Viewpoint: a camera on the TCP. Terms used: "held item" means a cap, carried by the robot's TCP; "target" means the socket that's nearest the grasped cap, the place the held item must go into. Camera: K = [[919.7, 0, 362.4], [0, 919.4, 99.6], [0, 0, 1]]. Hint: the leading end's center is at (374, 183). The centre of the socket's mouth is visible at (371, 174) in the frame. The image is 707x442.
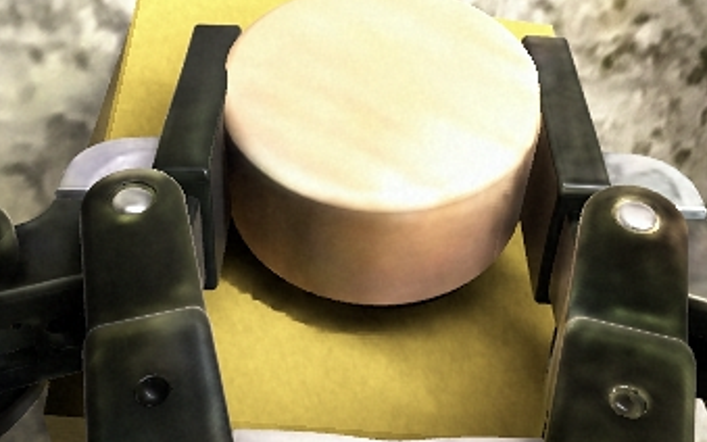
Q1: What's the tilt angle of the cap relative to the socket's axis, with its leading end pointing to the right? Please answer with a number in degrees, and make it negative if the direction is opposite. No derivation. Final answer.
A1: 11

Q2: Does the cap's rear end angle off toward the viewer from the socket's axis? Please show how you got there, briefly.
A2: Leading end at (374, 183)
20 mm back along its center line: (380, 92)
If it were straight, that would be at (400, 110)
The difference has a component of 12.5 px away from the viewer
At about 5.47 px/mm, that's 12.5 / 5.47 = 2.3 mm
Its rear end leans asin(2.3 / 20) = 7° that way, so its leading end points toward the viewer
Answer: no

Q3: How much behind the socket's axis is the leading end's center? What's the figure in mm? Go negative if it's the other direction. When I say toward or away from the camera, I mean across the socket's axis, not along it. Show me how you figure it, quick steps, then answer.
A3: Leading end at (374, 183), socket at (371, 174)
Gap along the axis ≈ 6.7 mm
Pushed straight in, it lands at (367, 203)
Its miss has a component of 29.4 px toward the viewer
Scale that way ≈ 5.05 px/mm
Offset = 29.4 / 5.05 = 5.8 mm
Answer: -5.8
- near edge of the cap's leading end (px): (330, 301)
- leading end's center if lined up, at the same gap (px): (379, 152)
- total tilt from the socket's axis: 12°
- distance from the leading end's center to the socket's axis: 5.9 mm
